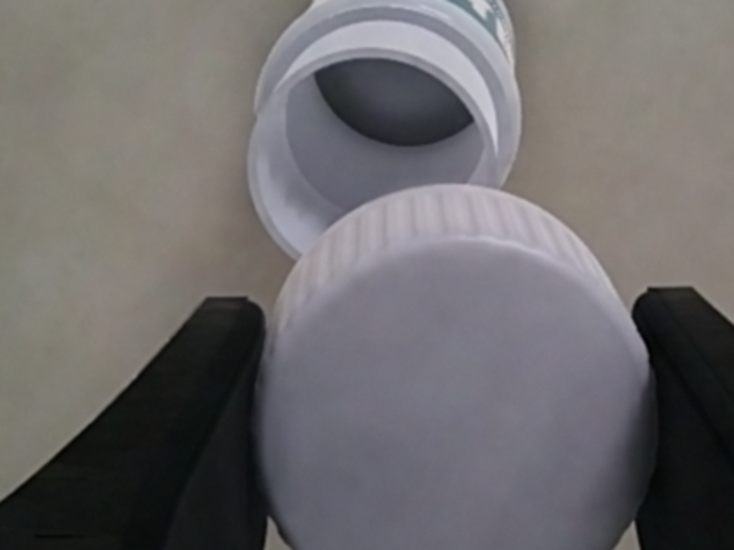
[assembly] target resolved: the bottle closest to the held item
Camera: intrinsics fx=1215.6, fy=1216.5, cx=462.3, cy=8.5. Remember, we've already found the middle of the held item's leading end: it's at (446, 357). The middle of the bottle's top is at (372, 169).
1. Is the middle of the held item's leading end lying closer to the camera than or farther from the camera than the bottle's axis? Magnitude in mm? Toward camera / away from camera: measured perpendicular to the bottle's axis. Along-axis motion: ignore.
Farther, 7.7 mm

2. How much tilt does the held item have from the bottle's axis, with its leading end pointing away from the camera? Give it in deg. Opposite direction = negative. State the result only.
7

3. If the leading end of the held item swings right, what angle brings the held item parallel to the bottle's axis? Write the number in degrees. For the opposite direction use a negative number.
4

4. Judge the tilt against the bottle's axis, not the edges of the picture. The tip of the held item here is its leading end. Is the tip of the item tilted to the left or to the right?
The tip is tilted to the left.

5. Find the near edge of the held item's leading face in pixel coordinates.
(476, 183)

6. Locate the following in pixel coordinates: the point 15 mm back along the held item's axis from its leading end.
(456, 421)

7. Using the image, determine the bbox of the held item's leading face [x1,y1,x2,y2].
[266, 182, 622, 528]

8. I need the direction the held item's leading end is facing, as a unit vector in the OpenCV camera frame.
[-0.07, -0.08, 0.99]

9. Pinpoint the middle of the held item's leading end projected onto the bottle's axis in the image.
(343, 266)

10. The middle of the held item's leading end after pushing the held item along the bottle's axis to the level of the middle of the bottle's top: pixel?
(454, 244)
